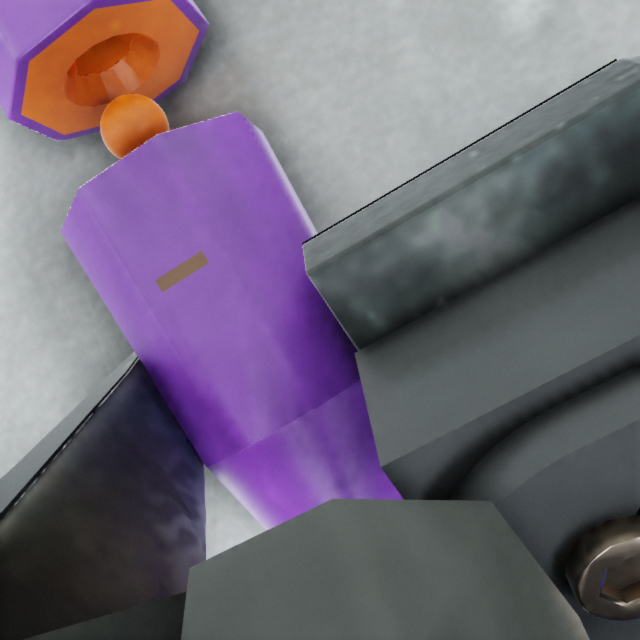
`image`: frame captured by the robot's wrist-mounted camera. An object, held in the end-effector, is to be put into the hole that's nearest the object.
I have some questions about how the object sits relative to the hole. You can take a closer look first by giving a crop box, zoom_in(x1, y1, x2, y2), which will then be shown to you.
zoom_in(0, 0, 360, 360)
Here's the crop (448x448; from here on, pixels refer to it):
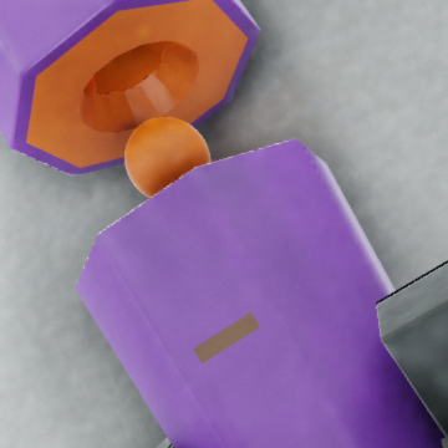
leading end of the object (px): (147, 125)
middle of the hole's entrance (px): (139, 88)
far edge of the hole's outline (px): (156, 116)
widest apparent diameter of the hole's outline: 127 px
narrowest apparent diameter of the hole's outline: 70 px
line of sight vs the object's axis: 65°
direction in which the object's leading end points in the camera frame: [-0.50, -0.86, 0.05]
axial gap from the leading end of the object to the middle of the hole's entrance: 4.9 mm
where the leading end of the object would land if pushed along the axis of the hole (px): (129, 95)
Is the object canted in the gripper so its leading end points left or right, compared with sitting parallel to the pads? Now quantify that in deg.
left, 1°
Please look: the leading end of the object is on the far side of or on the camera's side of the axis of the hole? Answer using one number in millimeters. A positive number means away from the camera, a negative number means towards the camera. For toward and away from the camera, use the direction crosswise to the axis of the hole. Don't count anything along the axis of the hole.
0.3
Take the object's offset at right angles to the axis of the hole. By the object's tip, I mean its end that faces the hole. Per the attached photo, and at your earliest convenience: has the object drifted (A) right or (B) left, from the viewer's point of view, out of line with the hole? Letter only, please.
B
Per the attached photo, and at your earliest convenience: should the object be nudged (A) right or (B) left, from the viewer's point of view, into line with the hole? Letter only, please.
A
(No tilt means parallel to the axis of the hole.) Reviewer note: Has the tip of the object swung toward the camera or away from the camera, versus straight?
The tip has swung 4° toward the camera.
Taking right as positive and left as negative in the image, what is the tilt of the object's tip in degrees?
2°
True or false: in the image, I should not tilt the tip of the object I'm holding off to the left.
False
